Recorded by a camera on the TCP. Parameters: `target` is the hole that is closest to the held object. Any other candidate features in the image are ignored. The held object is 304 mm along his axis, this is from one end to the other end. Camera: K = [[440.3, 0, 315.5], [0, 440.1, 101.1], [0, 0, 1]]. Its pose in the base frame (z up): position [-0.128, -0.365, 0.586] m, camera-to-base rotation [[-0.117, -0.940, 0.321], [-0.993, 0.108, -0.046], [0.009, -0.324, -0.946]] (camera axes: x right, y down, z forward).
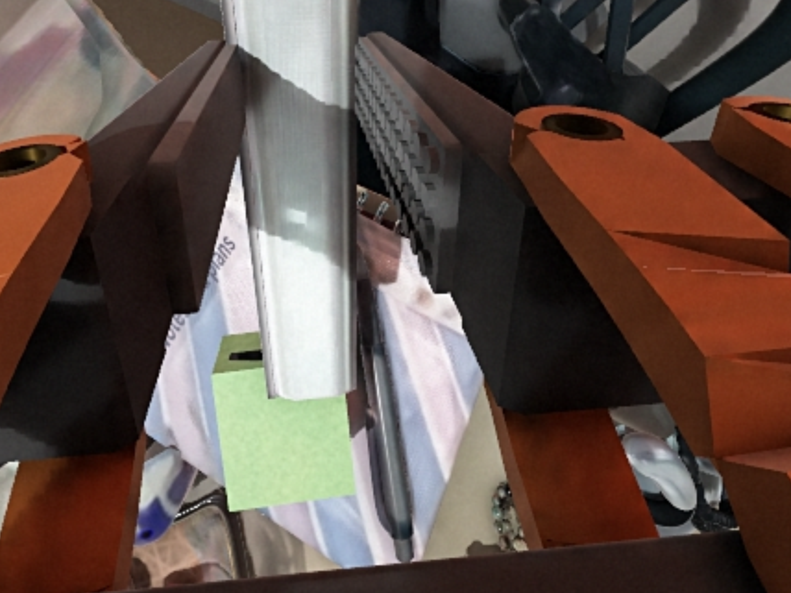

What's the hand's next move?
Tilt the held object's tail end 19 degrees away from the camera, pivoting on its leading end. Move the held object 11.4 mm left and 30.6 mm away from the camera. Then push it straight in.

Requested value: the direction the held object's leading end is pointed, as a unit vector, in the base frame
[-0.74, 0.05, -0.67]

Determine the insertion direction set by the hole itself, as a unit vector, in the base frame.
[-0.92, 0.00, -0.40]

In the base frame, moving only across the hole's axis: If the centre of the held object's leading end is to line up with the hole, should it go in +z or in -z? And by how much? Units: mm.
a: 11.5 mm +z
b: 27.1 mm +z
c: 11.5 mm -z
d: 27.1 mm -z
d

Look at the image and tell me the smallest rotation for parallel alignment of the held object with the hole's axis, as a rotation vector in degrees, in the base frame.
[-1, 19, 3]
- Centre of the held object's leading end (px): [312, 394]
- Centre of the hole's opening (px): [277, 352]
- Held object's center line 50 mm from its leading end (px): [306, 286]
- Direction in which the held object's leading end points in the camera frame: [0.03, 0.92, 0.40]
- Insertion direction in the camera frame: [0.10, 0.99, 0.09]
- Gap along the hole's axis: 3.0 mm
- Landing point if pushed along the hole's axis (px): [313, 402]
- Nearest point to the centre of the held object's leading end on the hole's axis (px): [276, 345]
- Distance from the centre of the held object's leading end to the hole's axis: 32.6 mm
